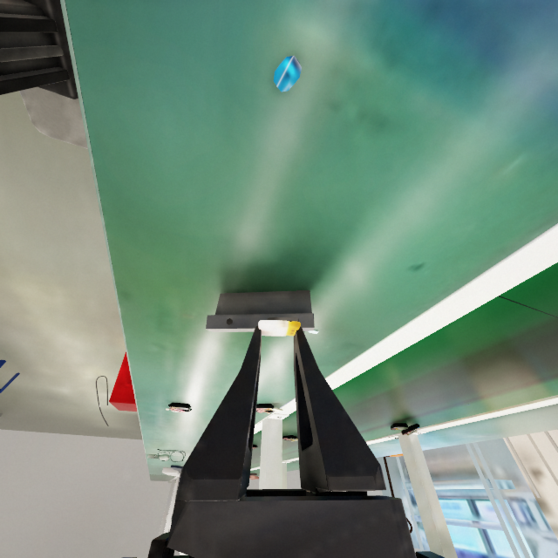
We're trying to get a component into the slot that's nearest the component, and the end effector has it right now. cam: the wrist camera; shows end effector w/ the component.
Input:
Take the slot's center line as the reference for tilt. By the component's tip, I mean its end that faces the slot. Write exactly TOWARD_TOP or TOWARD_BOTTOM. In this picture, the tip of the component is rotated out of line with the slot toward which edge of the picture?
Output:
TOWARD_BOTTOM
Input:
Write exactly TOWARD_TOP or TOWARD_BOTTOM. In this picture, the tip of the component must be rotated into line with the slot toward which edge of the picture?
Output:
TOWARD_TOP
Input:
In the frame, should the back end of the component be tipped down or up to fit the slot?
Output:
down
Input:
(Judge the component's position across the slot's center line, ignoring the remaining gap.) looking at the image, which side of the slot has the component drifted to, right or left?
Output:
left
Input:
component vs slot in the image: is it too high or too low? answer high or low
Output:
low
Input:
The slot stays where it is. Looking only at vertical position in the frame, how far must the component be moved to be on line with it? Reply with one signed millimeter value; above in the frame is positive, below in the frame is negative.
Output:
+14 mm
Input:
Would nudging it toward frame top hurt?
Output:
No
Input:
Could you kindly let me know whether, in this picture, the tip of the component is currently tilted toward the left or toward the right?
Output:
The tip is tilted toward the left.
